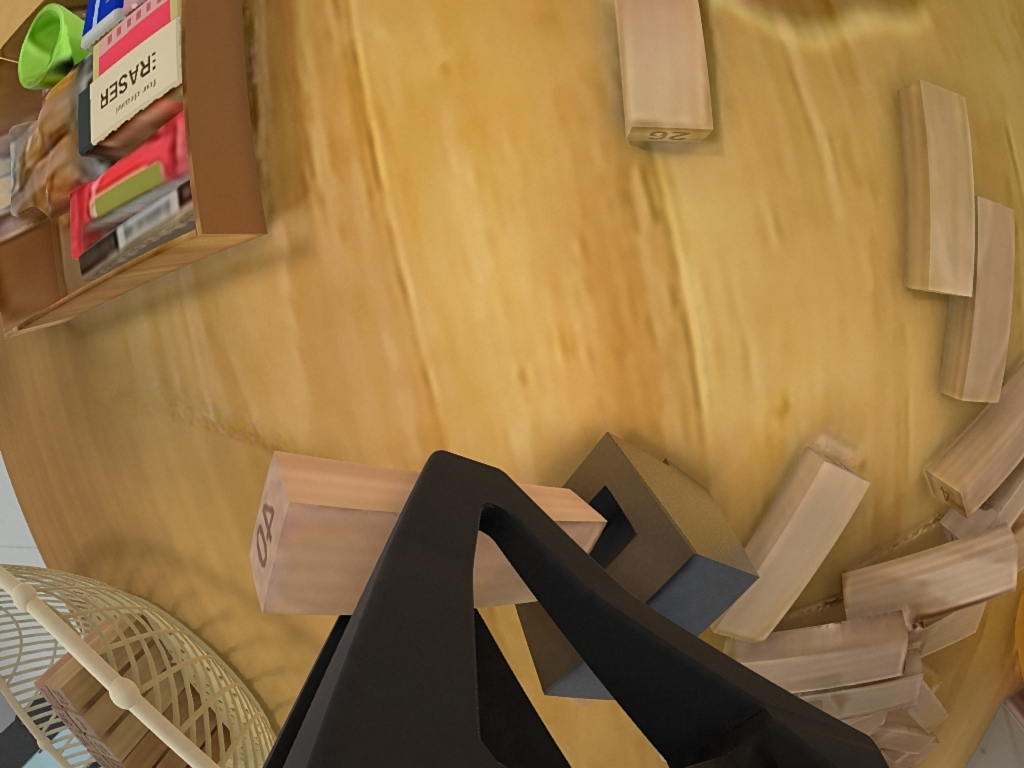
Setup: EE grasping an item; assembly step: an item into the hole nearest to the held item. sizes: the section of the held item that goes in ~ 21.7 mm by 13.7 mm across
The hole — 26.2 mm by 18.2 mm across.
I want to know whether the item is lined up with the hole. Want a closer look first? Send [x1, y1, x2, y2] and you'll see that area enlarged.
[170, 148, 790, 768]
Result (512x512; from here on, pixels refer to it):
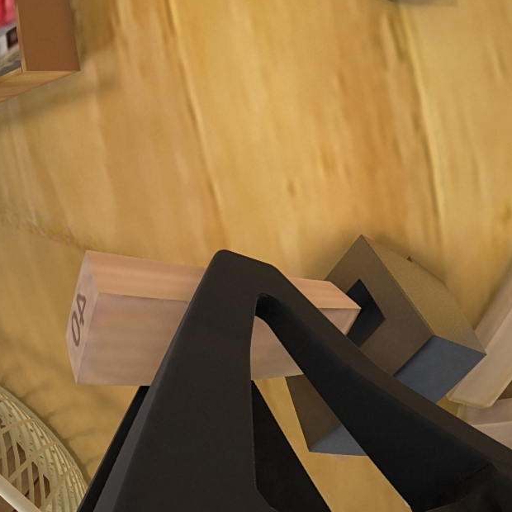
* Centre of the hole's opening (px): (342, 330)
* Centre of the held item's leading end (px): (328, 326)
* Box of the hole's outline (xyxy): [305, 277, 386, 383]
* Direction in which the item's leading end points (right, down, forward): [0.74, 0.21, 0.64]
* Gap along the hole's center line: 0.50 cm
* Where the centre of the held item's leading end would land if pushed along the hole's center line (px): (341, 331)
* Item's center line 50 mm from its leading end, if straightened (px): (158, 259)
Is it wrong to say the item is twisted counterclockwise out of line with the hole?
No
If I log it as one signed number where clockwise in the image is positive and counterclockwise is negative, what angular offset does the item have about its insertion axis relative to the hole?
-10°
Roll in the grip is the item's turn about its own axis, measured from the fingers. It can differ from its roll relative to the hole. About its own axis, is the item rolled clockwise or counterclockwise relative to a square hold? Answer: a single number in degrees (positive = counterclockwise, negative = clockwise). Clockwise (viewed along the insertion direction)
+13
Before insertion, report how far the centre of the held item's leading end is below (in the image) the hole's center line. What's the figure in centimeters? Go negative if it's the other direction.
+0.04
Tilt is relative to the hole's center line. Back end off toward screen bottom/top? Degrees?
Toward screen bottom, 14°
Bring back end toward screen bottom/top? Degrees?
Toward screen top, 14°
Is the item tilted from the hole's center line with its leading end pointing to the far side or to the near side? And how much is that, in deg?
Far side, 12°
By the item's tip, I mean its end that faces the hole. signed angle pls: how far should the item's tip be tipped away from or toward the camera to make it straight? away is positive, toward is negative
-12°
